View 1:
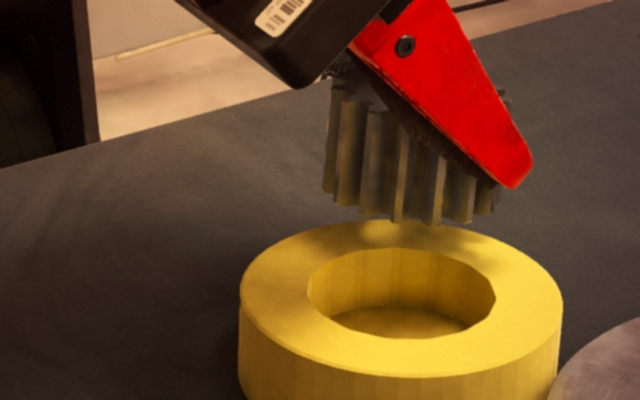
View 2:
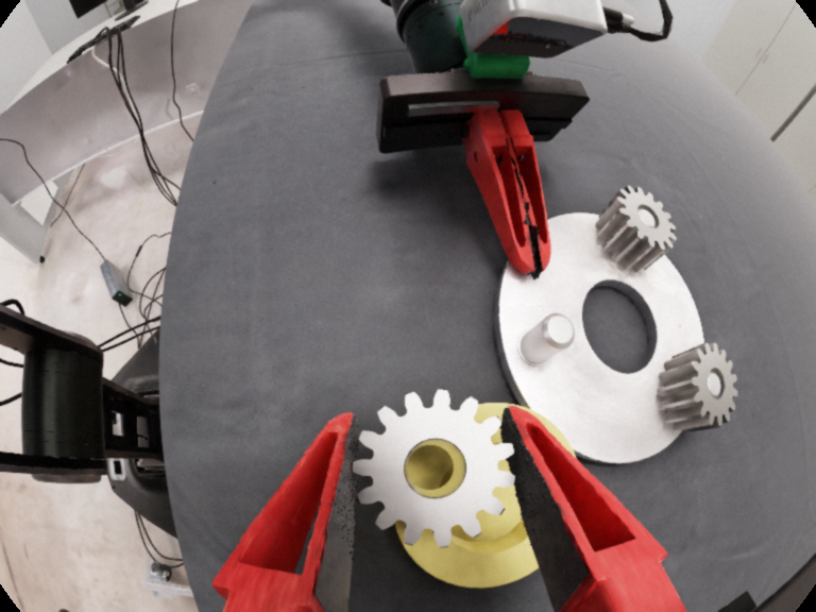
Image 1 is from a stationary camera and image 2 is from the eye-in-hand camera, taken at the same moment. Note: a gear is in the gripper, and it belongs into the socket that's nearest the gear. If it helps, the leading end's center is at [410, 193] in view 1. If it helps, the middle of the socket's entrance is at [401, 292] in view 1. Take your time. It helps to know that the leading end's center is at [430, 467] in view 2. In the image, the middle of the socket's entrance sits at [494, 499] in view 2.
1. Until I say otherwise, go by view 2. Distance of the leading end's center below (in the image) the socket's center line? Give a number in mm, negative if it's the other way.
-15
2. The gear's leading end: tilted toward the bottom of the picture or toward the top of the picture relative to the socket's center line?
down
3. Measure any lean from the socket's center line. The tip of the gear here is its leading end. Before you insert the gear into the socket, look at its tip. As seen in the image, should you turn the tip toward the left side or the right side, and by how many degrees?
The left side, 4 degrees
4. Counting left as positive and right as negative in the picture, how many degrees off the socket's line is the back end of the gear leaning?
4°
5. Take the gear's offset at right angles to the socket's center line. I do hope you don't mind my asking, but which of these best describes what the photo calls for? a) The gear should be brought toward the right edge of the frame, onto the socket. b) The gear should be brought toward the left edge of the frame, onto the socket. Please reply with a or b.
a
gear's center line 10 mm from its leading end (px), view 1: [414, 153]
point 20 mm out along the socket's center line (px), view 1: [406, 213]
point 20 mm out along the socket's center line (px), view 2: [513, 509]
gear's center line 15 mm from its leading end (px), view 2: [432, 468]
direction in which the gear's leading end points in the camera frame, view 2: [0.01, 0.45, 0.89]
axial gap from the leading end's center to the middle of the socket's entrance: 11 mm
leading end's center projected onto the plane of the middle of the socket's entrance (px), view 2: [426, 464]
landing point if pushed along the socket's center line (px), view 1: [407, 234]
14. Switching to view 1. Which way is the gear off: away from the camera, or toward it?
away
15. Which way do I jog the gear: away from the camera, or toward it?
toward
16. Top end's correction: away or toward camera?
toward
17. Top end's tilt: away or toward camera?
away
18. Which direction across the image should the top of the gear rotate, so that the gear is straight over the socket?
Left
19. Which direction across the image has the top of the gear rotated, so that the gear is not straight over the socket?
Right
